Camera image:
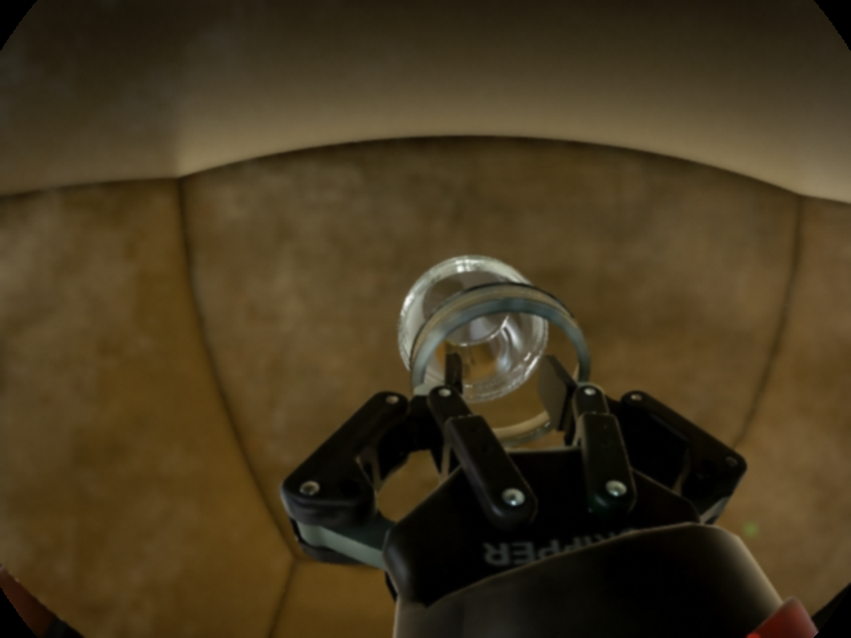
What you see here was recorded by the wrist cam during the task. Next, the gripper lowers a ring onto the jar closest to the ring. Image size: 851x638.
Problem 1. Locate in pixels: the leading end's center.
[498, 365]
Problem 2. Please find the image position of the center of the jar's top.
[475, 339]
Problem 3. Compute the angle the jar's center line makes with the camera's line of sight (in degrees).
25 degrees
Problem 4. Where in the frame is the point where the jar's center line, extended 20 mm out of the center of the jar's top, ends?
[478, 356]
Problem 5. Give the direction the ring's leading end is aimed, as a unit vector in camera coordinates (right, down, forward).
[0.04, -0.42, 0.91]
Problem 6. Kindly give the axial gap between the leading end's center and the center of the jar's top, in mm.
21 mm
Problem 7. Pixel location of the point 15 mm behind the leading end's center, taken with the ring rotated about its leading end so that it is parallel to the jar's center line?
[503, 380]
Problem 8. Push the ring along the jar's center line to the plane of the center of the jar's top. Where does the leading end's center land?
[492, 347]
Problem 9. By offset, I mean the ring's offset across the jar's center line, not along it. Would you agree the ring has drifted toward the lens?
No
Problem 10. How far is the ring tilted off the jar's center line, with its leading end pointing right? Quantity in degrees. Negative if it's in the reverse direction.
1
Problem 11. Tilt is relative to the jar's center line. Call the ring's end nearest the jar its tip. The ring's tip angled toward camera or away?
toward
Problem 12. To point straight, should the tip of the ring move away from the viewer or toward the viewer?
away
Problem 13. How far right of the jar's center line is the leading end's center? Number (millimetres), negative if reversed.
8
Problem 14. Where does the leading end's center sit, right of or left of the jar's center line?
right
